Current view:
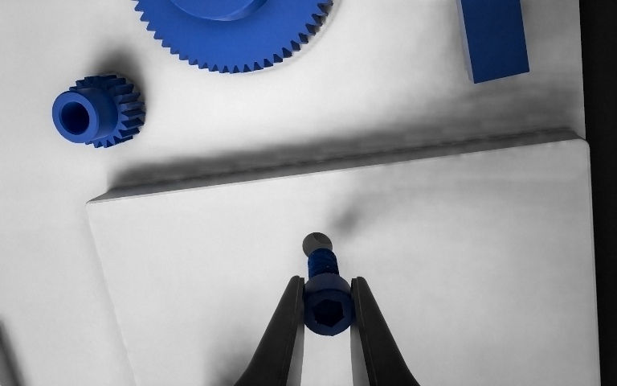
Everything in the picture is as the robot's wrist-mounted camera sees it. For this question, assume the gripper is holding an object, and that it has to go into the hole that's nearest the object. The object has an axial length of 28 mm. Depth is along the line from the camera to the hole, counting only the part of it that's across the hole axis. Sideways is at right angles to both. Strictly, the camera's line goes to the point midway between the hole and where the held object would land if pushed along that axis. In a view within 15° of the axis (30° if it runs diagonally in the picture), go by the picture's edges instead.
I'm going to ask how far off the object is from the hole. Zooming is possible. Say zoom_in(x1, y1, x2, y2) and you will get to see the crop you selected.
zoom_in(250, 210, 370, 330)
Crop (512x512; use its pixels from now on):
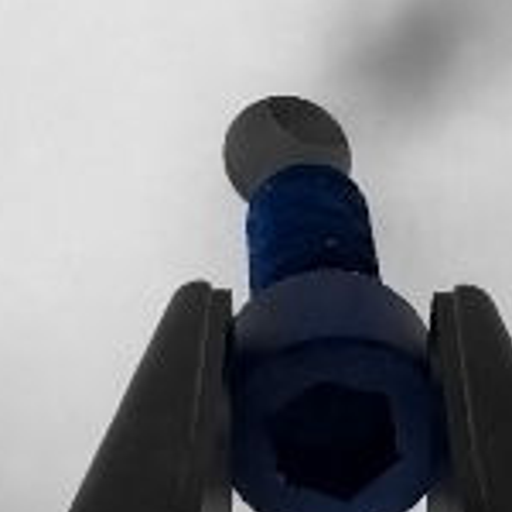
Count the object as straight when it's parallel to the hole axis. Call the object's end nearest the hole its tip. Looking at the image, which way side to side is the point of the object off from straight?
Left
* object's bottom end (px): [306, 216]
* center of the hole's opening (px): [286, 158]
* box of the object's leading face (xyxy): [245, 159, 368, 271]
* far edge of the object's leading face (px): [281, 268]
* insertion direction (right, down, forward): [0.21, -0.27, 0.94]
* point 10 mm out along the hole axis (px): [257, 214]
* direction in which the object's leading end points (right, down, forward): [-0.03, -0.31, 0.95]
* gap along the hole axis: 8.4 mm
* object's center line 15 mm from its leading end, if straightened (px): [260, 314]
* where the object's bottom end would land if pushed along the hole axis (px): [328, 169]
